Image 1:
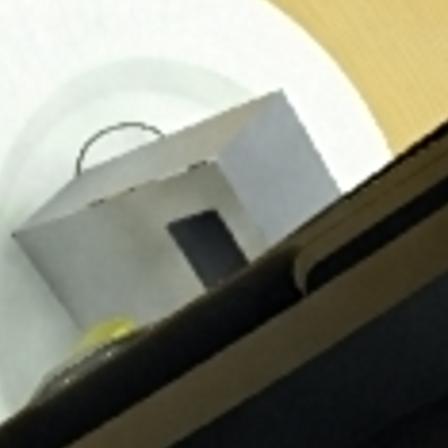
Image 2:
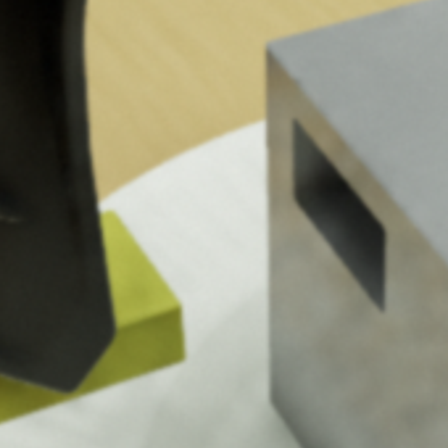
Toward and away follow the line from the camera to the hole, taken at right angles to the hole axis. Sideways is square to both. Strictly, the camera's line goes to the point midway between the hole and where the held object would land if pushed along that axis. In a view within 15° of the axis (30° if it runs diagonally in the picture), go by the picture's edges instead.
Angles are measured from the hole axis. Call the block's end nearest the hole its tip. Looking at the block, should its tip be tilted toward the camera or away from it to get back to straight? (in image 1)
away

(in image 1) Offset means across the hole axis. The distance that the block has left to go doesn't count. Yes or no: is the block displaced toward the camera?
No

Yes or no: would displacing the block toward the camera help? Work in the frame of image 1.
Yes

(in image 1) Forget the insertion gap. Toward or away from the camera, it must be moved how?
Toward the camera
